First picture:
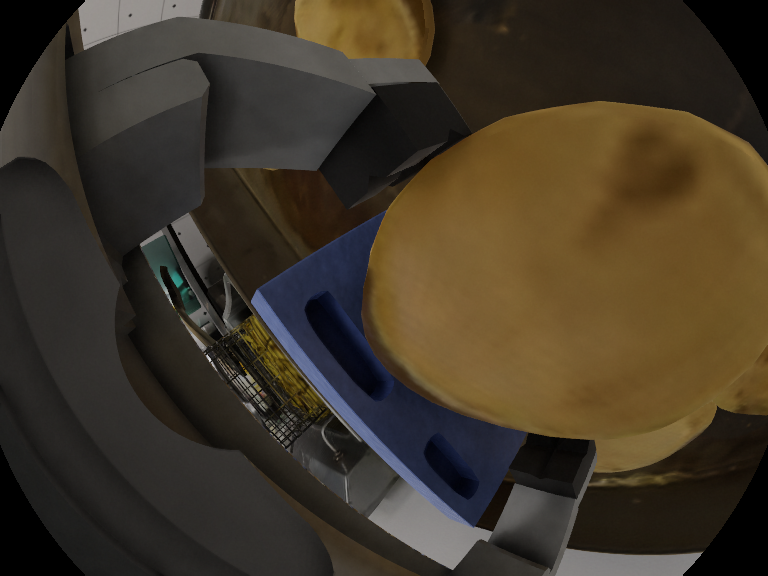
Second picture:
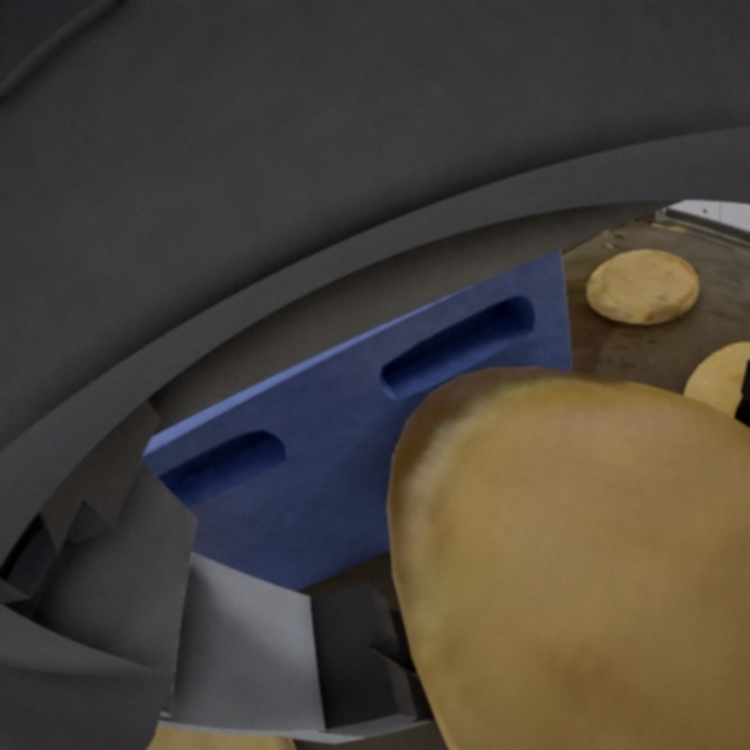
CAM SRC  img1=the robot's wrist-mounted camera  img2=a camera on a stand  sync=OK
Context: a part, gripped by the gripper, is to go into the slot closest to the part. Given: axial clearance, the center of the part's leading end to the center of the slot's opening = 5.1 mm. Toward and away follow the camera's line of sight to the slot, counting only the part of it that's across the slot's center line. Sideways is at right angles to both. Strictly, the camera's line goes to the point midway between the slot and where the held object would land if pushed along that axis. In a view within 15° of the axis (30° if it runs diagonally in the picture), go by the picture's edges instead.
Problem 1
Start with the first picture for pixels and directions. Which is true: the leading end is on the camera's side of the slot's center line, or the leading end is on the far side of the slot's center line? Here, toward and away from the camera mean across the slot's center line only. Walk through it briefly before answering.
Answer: The first picture: leading end at (385, 356), slot at (350, 348)
The second picture: leading end at (446, 391), slot at (463, 345)
Let g be the gap along the axis, d the offset away from the first picture's camera, and s the offset downward in the first picture
s ≈ 4.8 mm
In the first picture it looks 11.2 mm out along the axis: 0.44 g + 0.9 d - 0.05 s = 11.2
In the second picture it looks 4.1 mm out along the axis: 0.63 g + 0.4 d - 0.66 s = 4.1
Solving: g = 5.0 mm, d = 10.3 mm
Final answer: far side
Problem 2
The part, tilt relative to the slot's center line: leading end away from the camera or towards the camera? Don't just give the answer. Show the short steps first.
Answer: If it were straight, the part would be seen about 33° from end-on
It's seen about 28° from end-on
Its back end leans 33 - 28 = 5° towards the camera, so its leading end points away from the camera
Final answer: away
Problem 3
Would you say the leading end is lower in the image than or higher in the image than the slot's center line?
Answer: lower
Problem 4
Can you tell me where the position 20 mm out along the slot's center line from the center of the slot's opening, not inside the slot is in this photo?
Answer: (380, 342)
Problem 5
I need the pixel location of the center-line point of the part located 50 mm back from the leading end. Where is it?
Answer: (494, 337)
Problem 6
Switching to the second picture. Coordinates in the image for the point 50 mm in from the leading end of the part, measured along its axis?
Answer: (591, 532)
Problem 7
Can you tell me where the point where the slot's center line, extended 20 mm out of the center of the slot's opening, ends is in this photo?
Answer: (508, 385)
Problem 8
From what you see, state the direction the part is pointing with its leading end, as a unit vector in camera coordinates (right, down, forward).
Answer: [-0.32, -0.40, 0.86]
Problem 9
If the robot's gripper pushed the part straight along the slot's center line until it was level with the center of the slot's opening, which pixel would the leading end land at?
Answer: (437, 381)
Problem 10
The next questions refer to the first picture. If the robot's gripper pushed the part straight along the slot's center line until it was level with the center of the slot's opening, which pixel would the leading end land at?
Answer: (377, 357)
